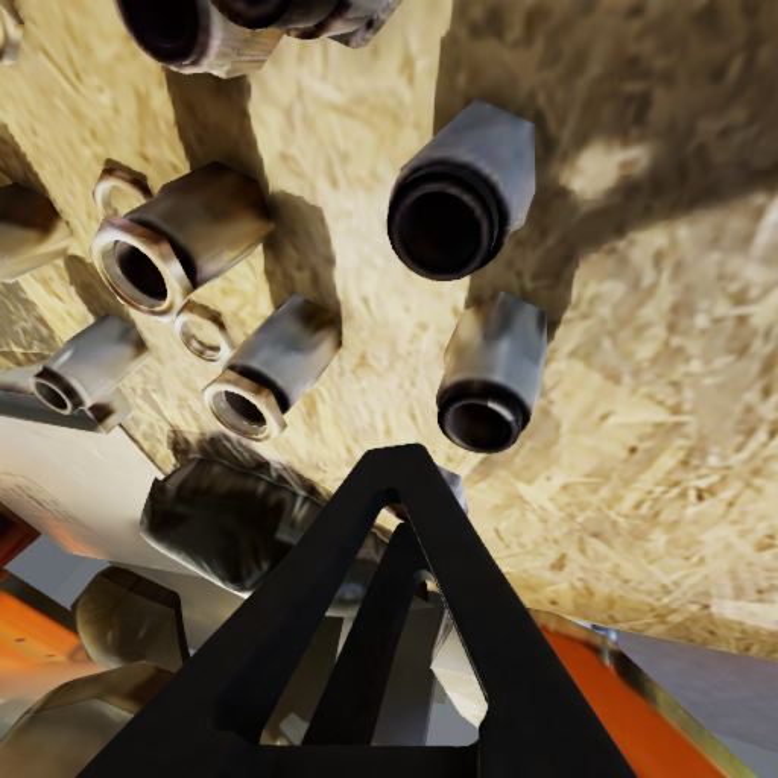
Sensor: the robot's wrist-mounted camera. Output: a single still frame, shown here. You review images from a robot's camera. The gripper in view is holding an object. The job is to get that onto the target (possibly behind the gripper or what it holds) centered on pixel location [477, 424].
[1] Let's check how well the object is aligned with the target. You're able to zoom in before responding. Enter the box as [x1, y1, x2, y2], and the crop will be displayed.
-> [310, 320, 560, 570]
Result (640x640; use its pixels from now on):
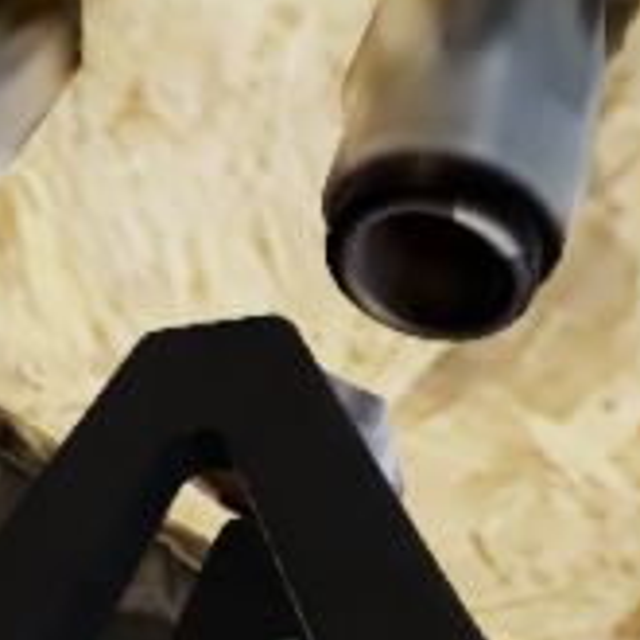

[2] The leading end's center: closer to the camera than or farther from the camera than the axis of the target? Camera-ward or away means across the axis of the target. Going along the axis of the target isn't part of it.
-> Farther

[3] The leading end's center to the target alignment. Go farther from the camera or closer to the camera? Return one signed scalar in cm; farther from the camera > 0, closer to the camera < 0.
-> -1.45

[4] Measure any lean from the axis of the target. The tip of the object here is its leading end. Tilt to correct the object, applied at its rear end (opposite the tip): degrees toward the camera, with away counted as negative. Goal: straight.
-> 3.0°

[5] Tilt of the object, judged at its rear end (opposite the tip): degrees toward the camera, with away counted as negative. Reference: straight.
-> -3.0°
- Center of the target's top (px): [426, 267]
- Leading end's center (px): [273, 427]
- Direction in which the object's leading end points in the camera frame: [0.33, -0.67, 0.66]
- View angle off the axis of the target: 45.6°
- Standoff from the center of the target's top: 1.41 cm
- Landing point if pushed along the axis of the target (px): [310, 326]
